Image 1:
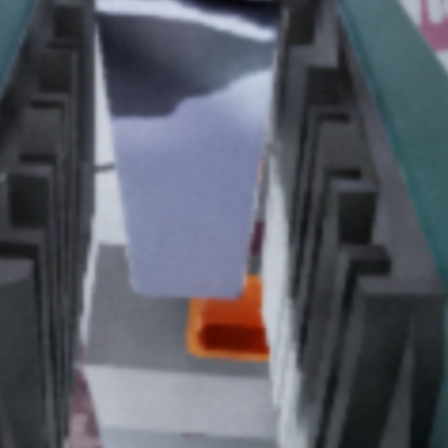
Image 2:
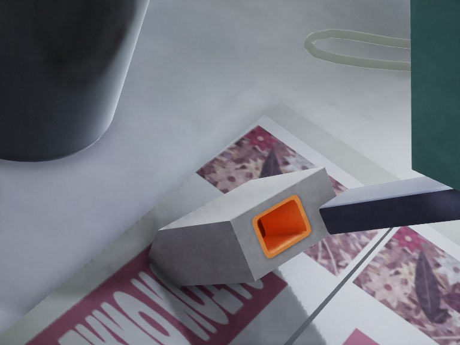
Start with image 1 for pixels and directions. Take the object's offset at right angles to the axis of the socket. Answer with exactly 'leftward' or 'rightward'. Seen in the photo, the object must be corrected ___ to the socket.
rightward

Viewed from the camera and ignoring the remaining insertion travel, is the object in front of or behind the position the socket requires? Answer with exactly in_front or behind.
behind

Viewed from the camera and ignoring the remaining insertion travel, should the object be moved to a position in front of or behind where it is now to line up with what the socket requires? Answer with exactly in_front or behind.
in_front

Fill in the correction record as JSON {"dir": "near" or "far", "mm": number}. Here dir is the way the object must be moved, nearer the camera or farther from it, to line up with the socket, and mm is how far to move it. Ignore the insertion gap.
{"dir": "near", "mm": 0.6}
